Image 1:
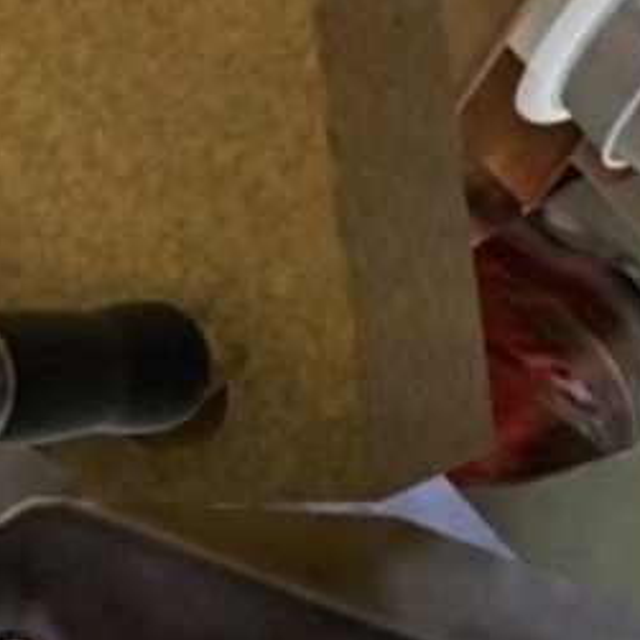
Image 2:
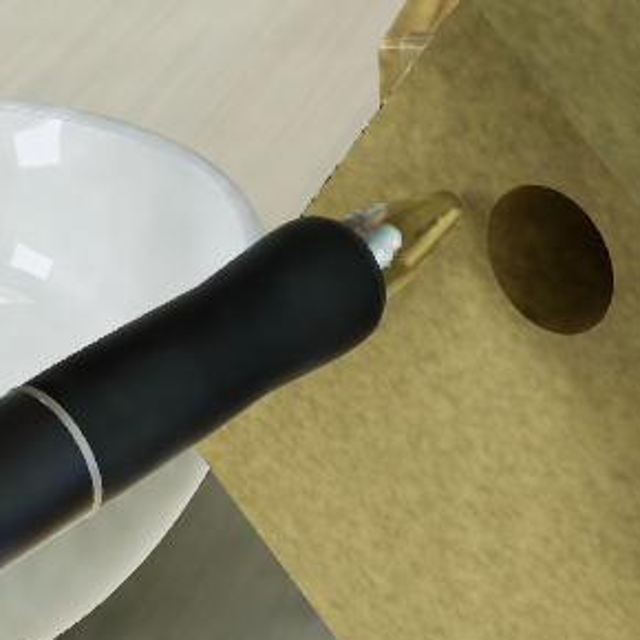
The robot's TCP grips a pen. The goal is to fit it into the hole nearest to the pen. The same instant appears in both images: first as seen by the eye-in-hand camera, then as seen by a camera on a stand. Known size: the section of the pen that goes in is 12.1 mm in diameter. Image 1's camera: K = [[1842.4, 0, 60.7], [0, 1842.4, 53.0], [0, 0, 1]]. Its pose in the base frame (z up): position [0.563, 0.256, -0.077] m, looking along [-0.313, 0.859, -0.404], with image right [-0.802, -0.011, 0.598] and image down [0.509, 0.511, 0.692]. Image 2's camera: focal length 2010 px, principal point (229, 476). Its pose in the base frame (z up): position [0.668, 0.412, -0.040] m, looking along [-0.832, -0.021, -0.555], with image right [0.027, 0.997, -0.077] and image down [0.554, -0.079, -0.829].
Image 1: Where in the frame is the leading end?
(236, 357)
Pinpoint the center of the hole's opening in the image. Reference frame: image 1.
(167, 388)
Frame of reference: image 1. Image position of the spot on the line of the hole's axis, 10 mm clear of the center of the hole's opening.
(118, 399)
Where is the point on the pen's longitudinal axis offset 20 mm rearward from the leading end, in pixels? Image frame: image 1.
(130, 366)
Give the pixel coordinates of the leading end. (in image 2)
(452, 203)
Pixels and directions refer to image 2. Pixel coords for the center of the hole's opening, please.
(548, 260)
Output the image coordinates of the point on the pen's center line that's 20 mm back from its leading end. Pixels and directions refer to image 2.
(292, 302)
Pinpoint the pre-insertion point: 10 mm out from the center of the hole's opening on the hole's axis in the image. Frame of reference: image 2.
(473, 304)
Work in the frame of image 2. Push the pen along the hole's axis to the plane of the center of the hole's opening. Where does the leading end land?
(467, 195)
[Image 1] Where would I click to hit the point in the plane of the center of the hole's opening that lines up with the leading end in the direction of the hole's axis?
(245, 354)
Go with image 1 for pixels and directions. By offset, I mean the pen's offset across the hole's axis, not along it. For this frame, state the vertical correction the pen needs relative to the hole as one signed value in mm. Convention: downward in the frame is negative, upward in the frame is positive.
-1 mm
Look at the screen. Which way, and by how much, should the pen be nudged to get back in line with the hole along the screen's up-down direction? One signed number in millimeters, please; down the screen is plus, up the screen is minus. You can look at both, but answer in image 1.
+1 mm
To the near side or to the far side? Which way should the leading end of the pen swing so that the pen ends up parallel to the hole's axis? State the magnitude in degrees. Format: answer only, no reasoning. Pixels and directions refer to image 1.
1.3° to the far side
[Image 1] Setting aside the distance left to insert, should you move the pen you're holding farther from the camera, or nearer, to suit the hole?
Farther
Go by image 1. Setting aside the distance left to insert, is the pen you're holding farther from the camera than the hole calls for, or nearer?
Nearer
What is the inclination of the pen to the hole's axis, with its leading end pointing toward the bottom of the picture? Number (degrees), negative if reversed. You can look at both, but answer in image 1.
3.6
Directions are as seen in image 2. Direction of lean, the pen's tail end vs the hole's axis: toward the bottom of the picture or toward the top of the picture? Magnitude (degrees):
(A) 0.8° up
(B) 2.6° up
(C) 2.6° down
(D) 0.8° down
C
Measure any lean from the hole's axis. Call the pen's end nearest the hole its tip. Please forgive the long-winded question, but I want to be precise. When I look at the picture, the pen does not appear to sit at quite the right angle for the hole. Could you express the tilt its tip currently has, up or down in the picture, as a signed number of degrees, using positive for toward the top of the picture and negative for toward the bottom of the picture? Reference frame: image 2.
+2.6°
